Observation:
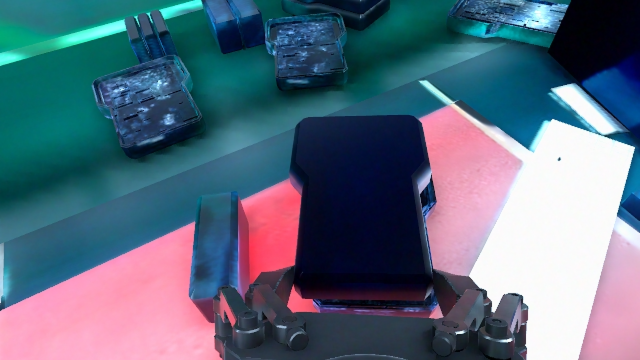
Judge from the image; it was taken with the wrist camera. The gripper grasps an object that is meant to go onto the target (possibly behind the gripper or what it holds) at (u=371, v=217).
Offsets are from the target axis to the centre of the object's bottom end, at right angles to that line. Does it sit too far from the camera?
No.

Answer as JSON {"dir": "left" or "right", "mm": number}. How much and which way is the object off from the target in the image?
{"dir": "left", "mm": 9}

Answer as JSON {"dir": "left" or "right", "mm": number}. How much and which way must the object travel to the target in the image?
{"dir": "right", "mm": 9}
